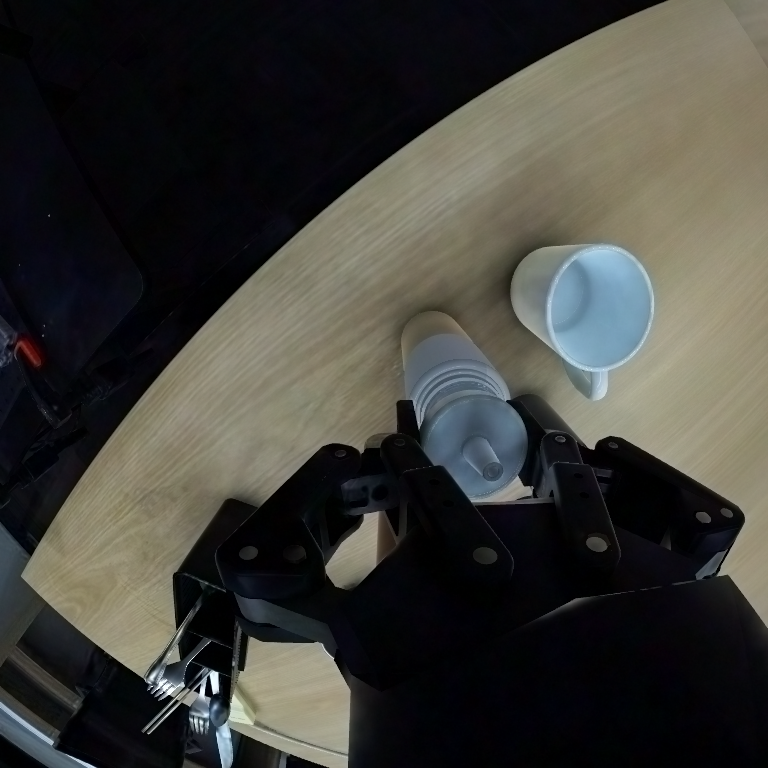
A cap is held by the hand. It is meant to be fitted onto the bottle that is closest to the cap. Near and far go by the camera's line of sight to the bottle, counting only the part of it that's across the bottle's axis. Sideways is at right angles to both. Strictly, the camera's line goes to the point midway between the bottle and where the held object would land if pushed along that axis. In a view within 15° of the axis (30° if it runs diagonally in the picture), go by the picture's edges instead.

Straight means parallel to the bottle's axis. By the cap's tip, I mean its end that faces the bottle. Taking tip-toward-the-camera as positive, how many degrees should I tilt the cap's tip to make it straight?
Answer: 11 degrees
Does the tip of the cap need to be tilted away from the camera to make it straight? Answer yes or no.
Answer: no
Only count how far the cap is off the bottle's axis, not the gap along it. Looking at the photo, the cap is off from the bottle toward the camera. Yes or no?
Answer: Yes
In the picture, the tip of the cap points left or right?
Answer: left
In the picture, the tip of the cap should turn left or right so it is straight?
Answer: right
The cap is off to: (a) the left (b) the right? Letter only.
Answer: a
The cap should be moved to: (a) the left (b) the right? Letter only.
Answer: b
